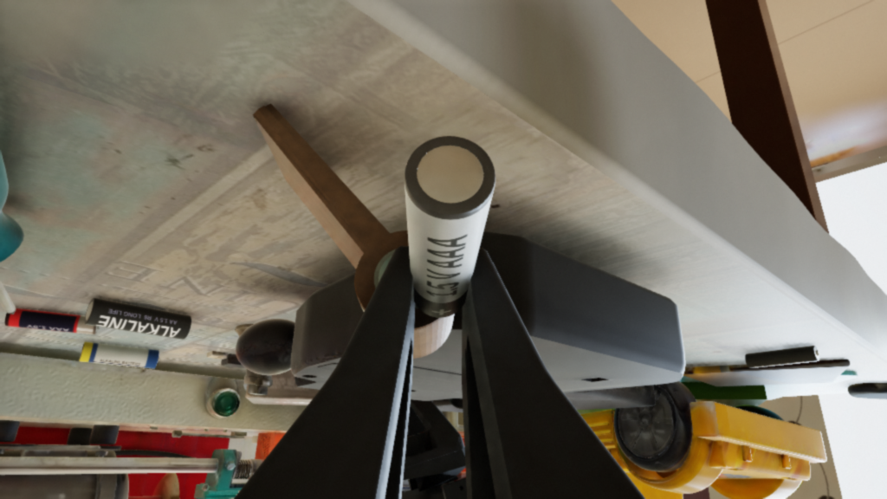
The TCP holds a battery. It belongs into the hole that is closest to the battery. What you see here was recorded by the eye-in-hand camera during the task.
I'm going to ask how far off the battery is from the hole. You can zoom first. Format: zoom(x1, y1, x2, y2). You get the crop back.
zoom(300, 170, 510, 380)
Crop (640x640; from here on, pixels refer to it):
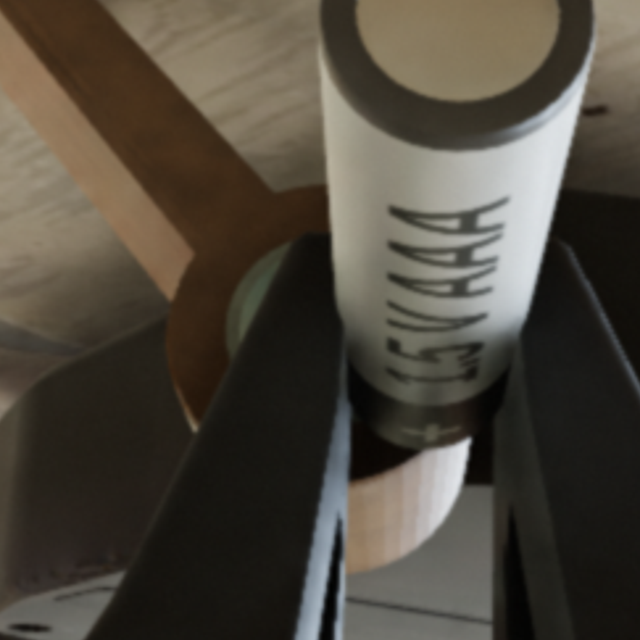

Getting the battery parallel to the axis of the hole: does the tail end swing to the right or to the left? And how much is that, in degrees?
0.4 degrees left

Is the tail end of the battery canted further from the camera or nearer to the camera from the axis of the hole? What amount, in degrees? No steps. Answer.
0.7 degrees further

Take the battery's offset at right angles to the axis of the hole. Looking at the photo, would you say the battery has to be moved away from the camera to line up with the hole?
Yes

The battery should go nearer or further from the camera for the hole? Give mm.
Further, 5 mm.
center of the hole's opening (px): (327, 328)
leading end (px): (425, 377)
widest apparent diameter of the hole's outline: 175 px
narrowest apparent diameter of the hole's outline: 165 px
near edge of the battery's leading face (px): (428, 456)
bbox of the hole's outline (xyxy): [239, 247, 414, 413]
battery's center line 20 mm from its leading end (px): (435, 256)
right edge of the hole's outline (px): (414, 326)
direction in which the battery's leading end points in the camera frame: [-0.03, 0.38, 0.92]
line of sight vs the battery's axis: 17.7 degrees
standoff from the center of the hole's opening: 6 mm
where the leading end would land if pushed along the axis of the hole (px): (423, 405)
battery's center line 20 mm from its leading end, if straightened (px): (433, 261)
